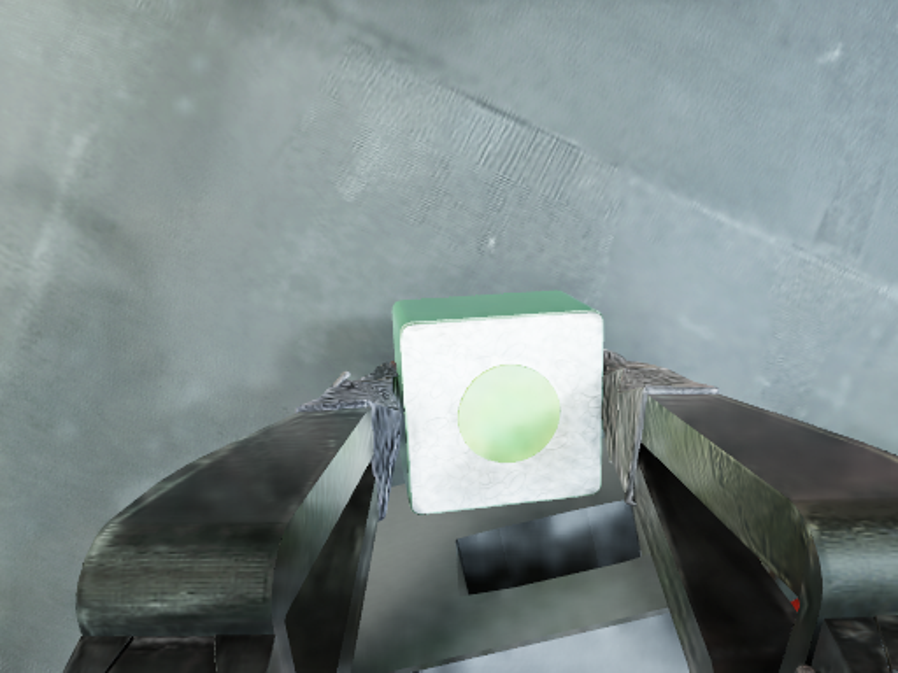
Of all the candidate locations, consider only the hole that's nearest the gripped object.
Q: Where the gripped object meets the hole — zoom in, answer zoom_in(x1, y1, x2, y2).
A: zoom_in(250, 133, 790, 673)
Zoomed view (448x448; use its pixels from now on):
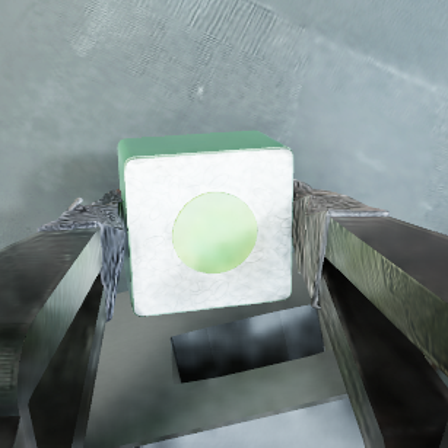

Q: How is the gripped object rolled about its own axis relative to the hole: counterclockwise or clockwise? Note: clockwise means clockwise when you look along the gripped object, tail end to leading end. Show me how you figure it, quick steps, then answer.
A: Across its leading end, its midline runs from (128, 297) to (276, 281)
Matched to the hole, that would run from (128, 293) to (278, 284)
So it's rolled about 6° counterclockwise
=> counterclockwise

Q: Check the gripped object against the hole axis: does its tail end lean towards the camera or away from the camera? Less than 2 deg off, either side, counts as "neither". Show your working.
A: If it were straight, the gripped object would be seen about 68° from end-on
It's seen about 64° from end-on
Its tail end leans 68 - 64 = 4° towards the camera, so its leading end points away from the camera
=> towards

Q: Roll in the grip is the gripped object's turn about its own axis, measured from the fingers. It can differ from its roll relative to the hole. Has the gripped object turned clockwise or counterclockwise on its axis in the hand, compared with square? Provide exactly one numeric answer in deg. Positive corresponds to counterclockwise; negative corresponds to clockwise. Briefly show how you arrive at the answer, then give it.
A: Across its leading end, its midline runs from (128, 297) to (276, 281)
Square in the fingers, that would run from (128, 291) to (279, 286)
So it's rolled about 10° counterclockwise
=> 10

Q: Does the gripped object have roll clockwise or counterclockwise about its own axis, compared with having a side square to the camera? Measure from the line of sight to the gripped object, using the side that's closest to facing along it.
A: counterclockwise

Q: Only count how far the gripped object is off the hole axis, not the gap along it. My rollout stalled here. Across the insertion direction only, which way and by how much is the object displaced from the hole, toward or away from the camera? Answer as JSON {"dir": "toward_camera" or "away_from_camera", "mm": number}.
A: {"dir": "away_from_camera", "mm": 3.1}

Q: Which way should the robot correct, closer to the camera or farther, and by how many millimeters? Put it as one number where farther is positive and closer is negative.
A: -3.1 mm

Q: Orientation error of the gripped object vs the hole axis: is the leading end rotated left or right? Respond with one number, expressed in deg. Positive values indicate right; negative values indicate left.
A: -10

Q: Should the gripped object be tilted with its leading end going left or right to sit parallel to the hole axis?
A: right
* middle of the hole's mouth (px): (251, 341)
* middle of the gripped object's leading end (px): (203, 289)
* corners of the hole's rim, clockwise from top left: (168, 336), (316, 302), (350, 346), (174, 387)
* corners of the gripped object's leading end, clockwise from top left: (124, 278), (262, 264), (291, 300), (133, 318)
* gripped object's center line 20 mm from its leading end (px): (201, 212)
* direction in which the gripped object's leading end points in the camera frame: [0.04, 0.97, 0.25]
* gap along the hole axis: 14.5 mm
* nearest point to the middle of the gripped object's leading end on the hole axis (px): (239, 286)
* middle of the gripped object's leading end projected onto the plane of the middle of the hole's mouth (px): (216, 342)
